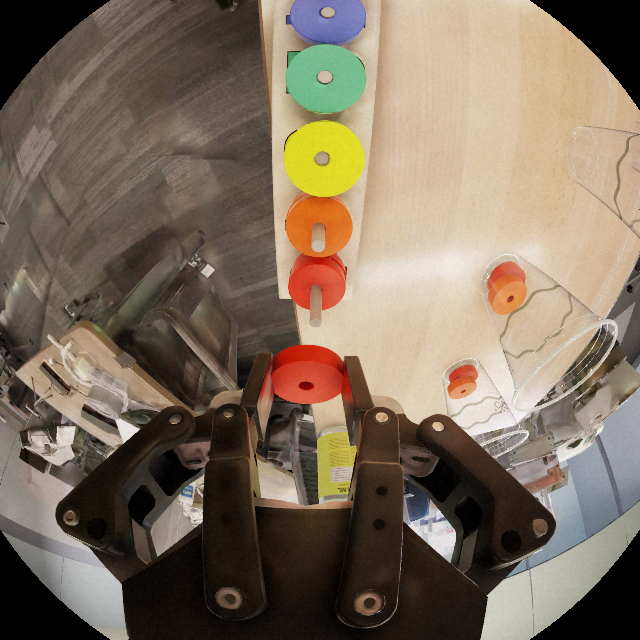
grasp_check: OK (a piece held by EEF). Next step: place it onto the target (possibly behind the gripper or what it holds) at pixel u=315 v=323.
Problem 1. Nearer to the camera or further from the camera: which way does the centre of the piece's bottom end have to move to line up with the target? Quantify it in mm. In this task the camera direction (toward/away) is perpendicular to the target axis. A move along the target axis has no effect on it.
8.3 mm nearer
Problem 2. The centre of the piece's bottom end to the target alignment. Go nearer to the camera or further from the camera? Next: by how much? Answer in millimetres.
8.3 mm nearer
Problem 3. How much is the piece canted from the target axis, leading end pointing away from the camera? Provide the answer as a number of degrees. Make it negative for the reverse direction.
1
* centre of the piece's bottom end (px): (307, 368)
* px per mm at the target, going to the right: 1.8
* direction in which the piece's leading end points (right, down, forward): [-0.02, -0.67, 0.75]
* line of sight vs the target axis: 44 deg
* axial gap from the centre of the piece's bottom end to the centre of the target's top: 24.5 mm
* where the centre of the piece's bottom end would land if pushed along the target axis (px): (308, 333)
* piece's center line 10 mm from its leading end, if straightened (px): (307, 385)
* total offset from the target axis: 9.1 mm
